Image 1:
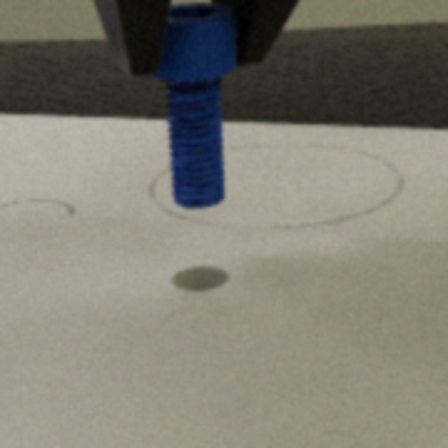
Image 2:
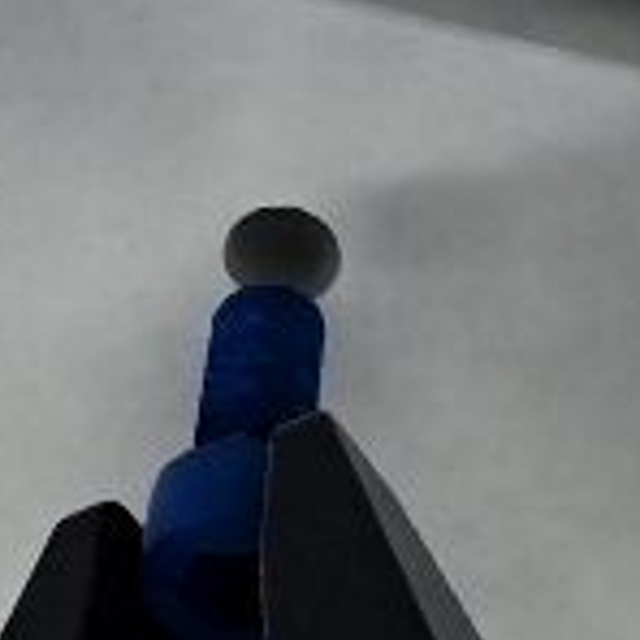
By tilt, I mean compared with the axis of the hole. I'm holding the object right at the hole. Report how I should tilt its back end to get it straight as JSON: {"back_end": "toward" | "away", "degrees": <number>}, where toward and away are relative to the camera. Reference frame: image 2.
{"back_end": "toward", "degrees": 3}
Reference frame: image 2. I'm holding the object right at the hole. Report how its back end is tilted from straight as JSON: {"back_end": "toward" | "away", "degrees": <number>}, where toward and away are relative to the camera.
{"back_end": "away", "degrees": 3}
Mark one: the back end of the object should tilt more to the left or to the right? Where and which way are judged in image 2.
left
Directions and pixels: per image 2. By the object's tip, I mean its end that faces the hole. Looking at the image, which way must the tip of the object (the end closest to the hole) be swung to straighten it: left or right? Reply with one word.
right
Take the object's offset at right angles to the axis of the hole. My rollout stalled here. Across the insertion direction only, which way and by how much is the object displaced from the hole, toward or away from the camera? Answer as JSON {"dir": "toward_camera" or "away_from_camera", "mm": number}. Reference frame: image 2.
{"dir": "toward_camera", "mm": 2.5}
